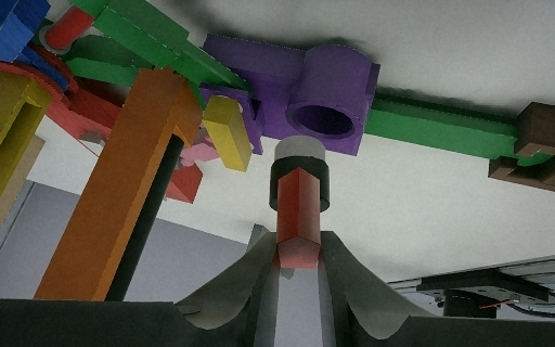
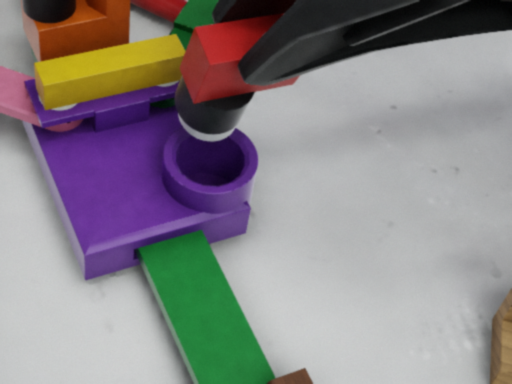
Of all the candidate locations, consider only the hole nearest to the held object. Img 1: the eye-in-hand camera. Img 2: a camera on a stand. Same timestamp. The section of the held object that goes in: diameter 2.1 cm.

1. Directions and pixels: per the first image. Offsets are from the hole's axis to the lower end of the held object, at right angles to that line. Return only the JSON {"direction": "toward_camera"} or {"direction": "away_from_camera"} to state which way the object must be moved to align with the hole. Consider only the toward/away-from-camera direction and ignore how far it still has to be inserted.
{"direction": "toward_camera"}

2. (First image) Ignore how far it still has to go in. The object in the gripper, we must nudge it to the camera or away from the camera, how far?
To the camera, 1 mm.

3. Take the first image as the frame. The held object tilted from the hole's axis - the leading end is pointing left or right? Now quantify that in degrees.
13 degrees left

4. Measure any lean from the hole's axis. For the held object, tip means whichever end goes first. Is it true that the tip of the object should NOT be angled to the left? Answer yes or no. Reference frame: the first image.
yes

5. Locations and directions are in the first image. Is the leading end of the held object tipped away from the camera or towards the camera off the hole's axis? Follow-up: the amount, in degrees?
5 degrees away

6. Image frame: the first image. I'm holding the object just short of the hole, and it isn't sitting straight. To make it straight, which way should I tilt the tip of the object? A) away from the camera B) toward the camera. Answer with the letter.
B
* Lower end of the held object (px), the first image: [300, 146]
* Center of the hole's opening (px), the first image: [323, 123]
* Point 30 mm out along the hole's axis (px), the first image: [306, 188]
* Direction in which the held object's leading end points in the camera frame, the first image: [0.04, -0.91, 0.42]
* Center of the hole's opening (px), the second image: [210, 155]
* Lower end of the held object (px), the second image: [206, 117]
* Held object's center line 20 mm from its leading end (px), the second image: [220, 87]
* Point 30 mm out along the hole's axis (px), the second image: [218, 97]
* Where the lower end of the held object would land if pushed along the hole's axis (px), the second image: [203, 141]
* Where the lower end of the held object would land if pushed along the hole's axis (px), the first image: [307, 120]
